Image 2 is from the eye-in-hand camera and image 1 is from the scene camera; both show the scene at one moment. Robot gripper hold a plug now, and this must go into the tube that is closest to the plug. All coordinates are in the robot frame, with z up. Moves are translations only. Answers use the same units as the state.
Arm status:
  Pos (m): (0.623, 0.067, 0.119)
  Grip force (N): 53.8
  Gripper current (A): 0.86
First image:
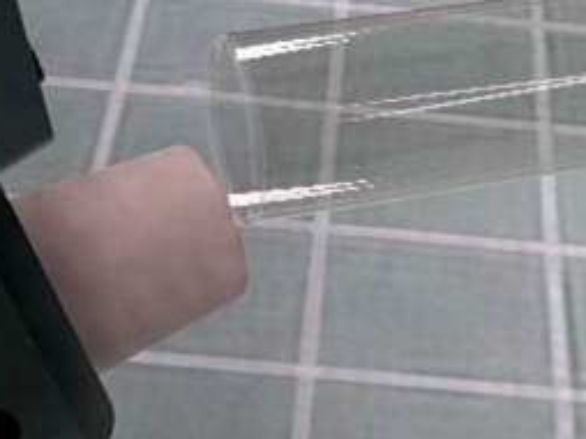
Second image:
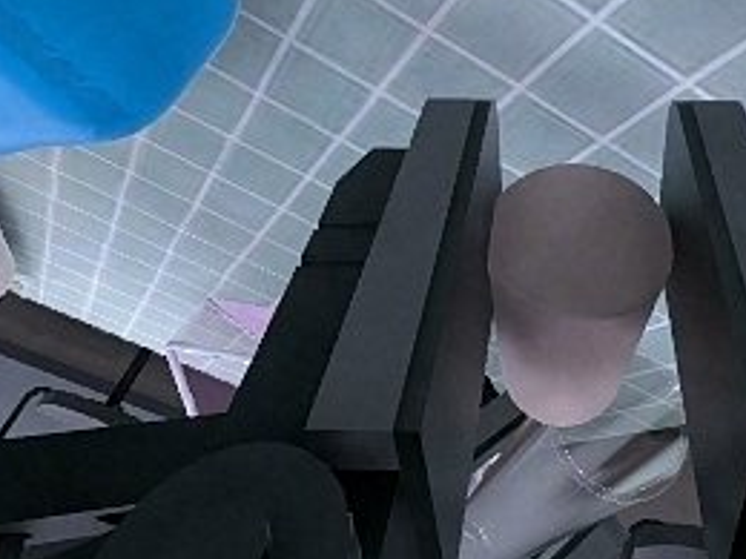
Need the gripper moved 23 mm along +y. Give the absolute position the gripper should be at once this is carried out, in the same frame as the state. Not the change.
(0.623, 0.090, 0.119)
